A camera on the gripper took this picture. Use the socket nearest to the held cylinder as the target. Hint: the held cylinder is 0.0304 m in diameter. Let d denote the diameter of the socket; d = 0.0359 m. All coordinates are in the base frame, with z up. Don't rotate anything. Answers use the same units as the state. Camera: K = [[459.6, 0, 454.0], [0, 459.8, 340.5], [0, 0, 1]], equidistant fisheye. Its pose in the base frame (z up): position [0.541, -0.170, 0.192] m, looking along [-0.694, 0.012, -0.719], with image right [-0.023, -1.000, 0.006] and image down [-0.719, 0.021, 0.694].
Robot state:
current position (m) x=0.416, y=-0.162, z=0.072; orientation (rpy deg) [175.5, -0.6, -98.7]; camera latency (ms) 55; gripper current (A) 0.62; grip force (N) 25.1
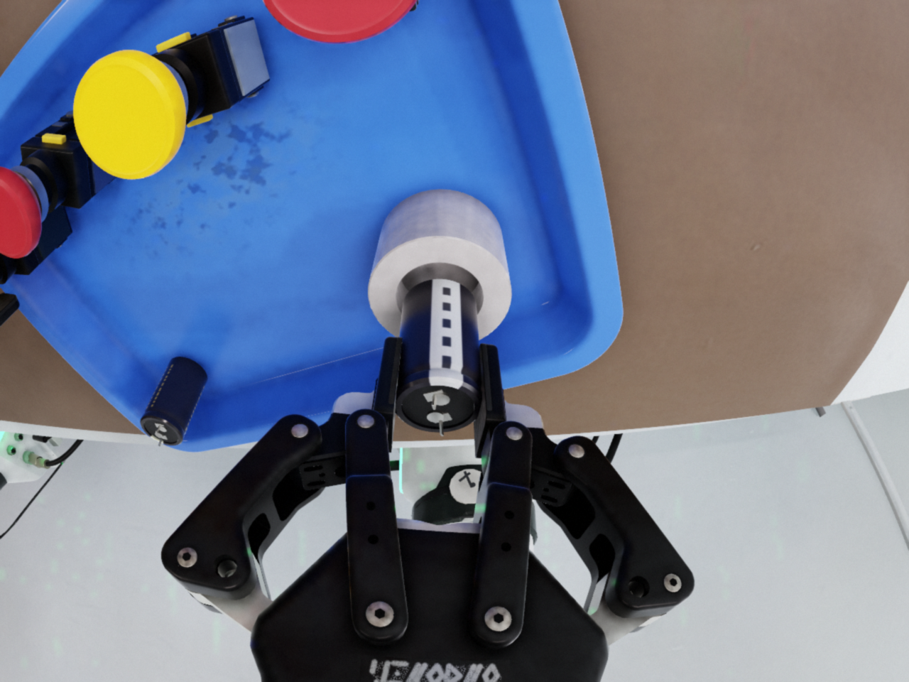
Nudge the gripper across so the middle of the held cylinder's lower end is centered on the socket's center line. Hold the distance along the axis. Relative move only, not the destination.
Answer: x=0.004, y=0.000, z=0.000
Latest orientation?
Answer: [175.5, -0.6, -98.7]
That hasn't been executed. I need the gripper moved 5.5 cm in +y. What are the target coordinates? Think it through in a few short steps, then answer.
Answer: Now at x=0.416, y=-0.162, z=0.072
Move by x=0.000, y=0.055, z=0.000
x: 0.416 + 0.000 = 0.416
y: -0.162 + 0.055 = -0.107
z: 0.072 + 0.000 = 0.072
Answer: x=0.416, y=-0.107, z=0.072
